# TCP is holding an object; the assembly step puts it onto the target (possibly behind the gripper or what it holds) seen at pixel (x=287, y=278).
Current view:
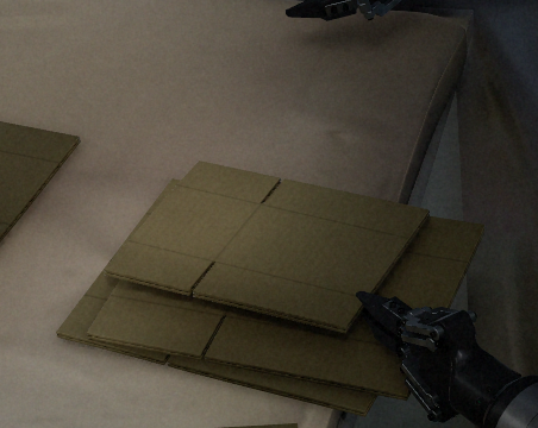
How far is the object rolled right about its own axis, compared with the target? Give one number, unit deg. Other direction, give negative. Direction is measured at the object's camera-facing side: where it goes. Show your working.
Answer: Across its leading end, its midline runs from (153, 219) to (389, 274)
Matched to the target, that would run from (149, 222) to (392, 270)
So it's rolled about 3° left
Answer: -3

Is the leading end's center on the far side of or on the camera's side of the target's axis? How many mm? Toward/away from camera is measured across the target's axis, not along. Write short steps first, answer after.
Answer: Leading end at (268, 246), target at (287, 278)
Gap along the axis ≈ 25.0 mm
Pushed straight on, it lands at (271, 269)
Its miss has a component of 11.1 px away from the camera
Scale that way ≈ 0.79 px/mm
Offset = 11.1 / 0.79 = 14.1 mm
Answer: Far side, 14.1 mm

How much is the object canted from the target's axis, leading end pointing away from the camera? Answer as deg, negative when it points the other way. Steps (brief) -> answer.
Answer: Leading end at (268, 246)
10 mm back along its center line: (268, 235)
If it were straight, that would be at (267, 236)
The difference has a component of 0.7 px away from the camera
At about 0.78 px/mm, that's 0.7 / 0.78 = 0.9 mm
Its back end leans asin(0.9 / 10) = 5° that way, so its leading end points towards the camera
Answer: -5

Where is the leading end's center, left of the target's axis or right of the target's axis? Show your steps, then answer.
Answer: Leading end at (268, 246), target at (287, 278)
Gap along the axis ≈ 25.0 mm
Pushed straight on, it lands at (271, 269)
Its miss has a component of 14.9 px left
Scale that way ≈ 1.23 px/mm
Offset = 14.9 / 1.23 = 12.1 mm
Answer: Left

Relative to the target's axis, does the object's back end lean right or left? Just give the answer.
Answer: Right

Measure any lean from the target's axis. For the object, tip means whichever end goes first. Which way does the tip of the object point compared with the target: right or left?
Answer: Left

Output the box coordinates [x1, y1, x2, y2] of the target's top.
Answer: [84, 175, 486, 395]

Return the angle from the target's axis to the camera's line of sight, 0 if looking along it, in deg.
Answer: 50°

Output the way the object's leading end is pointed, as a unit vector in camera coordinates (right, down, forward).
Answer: [0.04, 0.83, 0.55]

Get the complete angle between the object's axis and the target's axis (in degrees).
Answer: 7°
